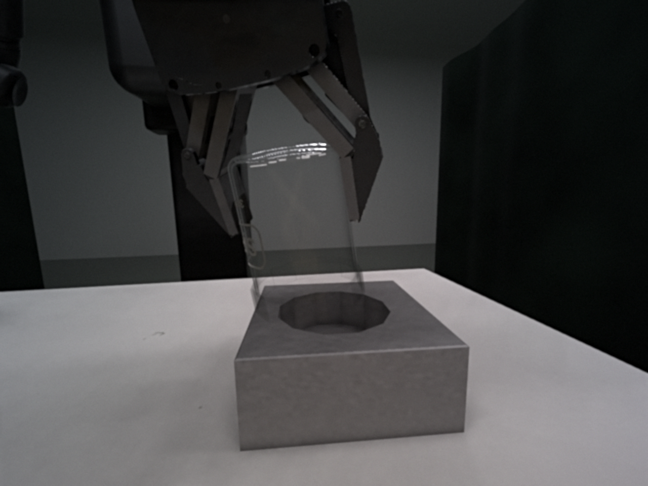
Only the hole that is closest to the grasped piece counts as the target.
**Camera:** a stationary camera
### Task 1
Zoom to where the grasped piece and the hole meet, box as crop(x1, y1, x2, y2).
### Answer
crop(130, 140, 450, 460)
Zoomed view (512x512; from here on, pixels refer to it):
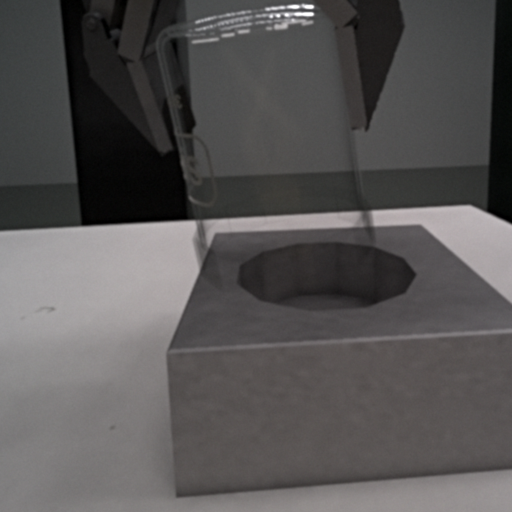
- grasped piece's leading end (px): [288, 249]
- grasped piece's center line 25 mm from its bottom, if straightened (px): [286, 193]
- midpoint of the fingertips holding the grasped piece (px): [270, 143]
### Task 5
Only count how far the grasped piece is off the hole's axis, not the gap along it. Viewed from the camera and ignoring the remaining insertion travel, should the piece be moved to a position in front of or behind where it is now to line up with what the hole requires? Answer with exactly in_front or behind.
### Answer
in_front
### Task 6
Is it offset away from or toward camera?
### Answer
Away
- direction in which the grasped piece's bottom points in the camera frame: [0.15, 0.96, 0.25]
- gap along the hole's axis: 8.4 mm
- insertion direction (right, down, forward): [0.02, 0.99, 0.15]
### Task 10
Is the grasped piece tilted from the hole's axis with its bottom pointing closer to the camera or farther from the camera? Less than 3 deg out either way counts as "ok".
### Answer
farther
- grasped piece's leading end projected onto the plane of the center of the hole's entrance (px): [288, 267]
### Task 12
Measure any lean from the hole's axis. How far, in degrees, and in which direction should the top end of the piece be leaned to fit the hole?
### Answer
8° to the right
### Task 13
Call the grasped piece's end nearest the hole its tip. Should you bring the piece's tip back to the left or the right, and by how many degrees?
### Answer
The left, 8°
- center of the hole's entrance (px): [325, 269]
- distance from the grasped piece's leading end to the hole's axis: 16.3 mm
